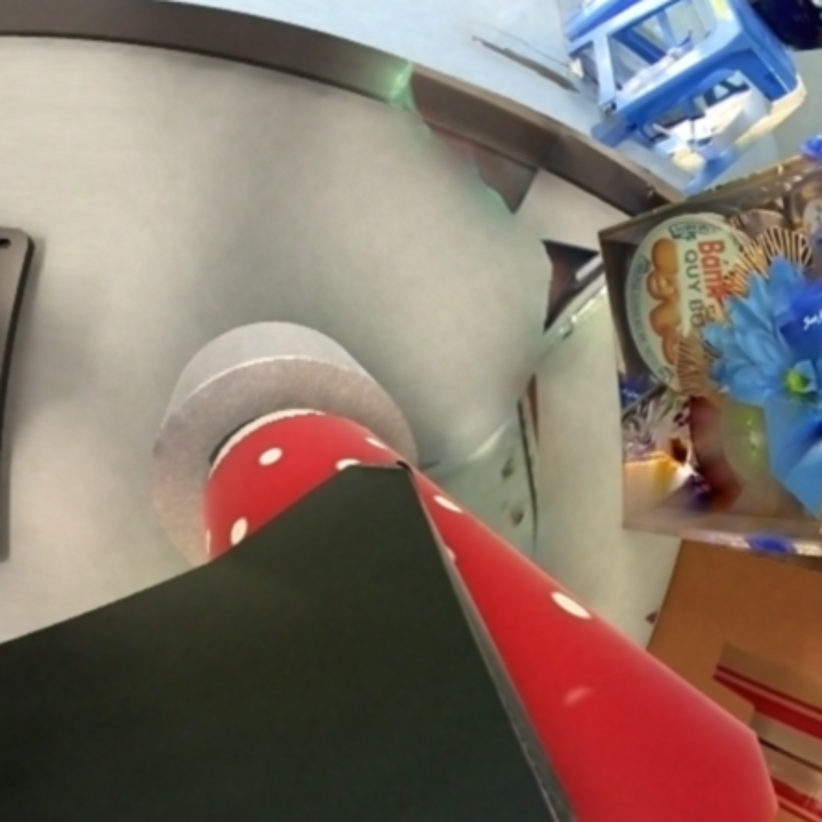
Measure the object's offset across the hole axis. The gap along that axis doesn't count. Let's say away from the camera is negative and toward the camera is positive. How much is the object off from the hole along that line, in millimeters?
+8.6 mm
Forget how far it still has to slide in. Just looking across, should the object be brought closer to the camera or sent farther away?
farther away
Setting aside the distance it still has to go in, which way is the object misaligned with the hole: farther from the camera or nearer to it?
Nearer
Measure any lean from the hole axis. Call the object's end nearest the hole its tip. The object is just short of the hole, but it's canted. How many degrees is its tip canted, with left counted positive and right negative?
+7.5°
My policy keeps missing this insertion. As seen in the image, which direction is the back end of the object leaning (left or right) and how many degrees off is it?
Right, 7.5 degrees
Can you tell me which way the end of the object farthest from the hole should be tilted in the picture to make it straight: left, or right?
Left
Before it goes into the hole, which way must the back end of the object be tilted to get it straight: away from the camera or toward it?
The back end must be tilted 2.2° away from the camera.
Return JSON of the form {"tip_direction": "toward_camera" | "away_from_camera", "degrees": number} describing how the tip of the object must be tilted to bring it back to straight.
{"tip_direction": "toward_camera", "degrees": 2.2}
